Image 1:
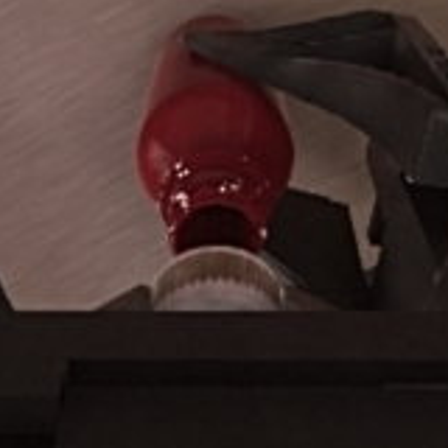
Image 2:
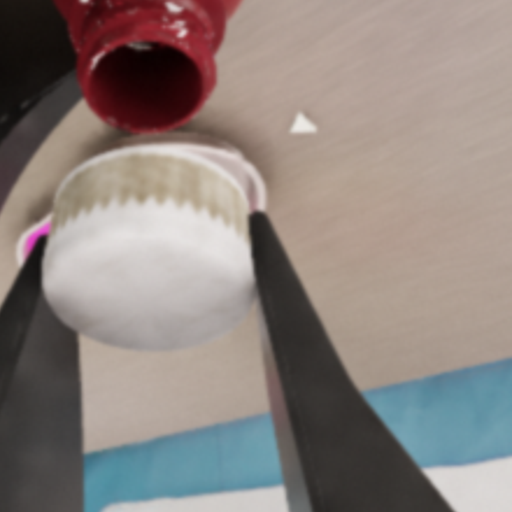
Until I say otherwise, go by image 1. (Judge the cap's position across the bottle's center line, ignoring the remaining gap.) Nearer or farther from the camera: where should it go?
farther
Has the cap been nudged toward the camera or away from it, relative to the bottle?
Toward it
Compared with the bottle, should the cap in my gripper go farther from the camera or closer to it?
It should go farther from the camera.
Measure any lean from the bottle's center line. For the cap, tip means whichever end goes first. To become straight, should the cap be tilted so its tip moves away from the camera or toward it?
It should be tilted so its tip moves away from the camera.
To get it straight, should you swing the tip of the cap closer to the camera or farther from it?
farther
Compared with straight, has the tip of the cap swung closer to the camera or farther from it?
closer
